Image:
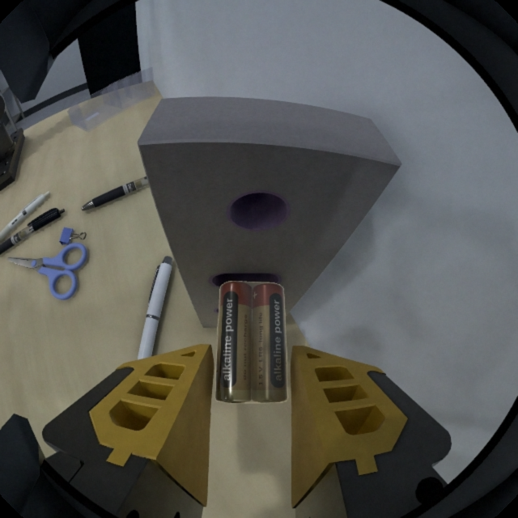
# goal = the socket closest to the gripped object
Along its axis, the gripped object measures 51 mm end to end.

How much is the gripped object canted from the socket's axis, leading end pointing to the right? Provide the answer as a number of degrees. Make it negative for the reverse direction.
3
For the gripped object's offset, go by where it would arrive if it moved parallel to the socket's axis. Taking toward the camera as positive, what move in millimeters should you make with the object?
-4 mm
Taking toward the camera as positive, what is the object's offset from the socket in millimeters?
4 mm
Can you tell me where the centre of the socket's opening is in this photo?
(245, 281)
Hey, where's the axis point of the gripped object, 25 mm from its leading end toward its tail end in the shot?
(252, 341)
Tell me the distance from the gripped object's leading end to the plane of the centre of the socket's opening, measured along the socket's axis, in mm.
4
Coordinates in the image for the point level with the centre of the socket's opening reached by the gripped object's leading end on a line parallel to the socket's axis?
(252, 277)
